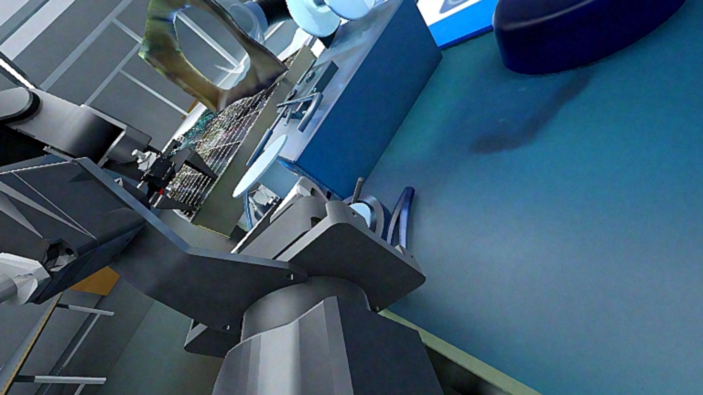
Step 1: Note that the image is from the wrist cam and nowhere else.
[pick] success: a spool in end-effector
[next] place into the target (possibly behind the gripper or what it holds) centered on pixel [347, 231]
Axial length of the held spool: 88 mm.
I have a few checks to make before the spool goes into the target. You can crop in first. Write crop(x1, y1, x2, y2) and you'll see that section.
crop(240, 110, 440, 310)
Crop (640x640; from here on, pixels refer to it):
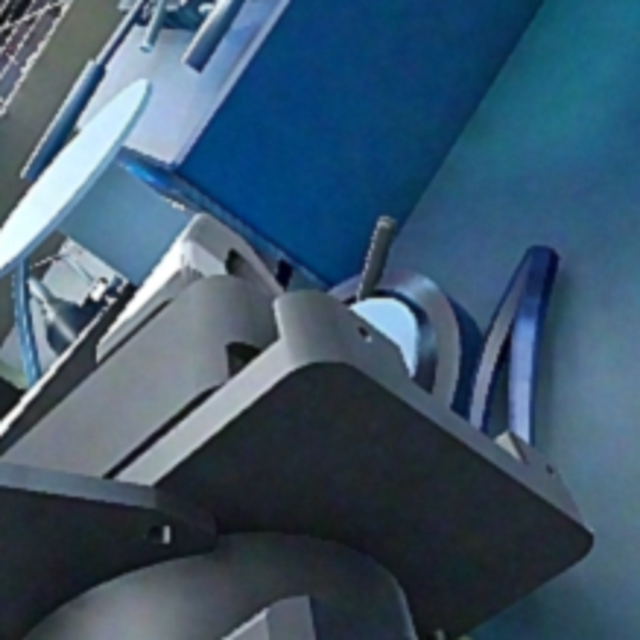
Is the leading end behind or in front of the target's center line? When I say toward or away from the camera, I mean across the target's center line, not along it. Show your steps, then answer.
Leading end at (338, 385), target at (344, 389)
Gap along the axis ≈ 7.6 mm
Pushed straight in, it lands at (356, 397)
Its miss has a component of 14.0 px toward the viewer
Scale that way ≈ 2.4 px/mm
Offset = 14.0 / 2.4 = 5.8 mm
=> in front
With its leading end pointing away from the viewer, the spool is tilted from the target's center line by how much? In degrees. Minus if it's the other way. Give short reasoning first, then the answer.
Leading end at (338, 385)
50 mm back along its center line: (197, 276)
If it were straight, that would be at (198, 299)
The difference has a component of 16.1 px away from the viewer
At about 2.06 px/mm, that's 16.1 / 2.06 = 7.8 mm
Its tail end leans asin(7.8 / 50) = 9° that way, so its leading end points toward the viewer
=> -9
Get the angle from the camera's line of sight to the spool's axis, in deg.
59 degrees
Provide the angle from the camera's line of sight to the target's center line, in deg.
49 degrees
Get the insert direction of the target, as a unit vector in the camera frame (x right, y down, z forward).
[0.63, 0.48, 0.61]
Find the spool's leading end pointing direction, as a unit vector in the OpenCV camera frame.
[0.67, 0.58, 0.46]
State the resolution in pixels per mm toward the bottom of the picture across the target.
3.6
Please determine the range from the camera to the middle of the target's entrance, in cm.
22.6 cm
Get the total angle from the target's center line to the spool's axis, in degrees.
10 degrees
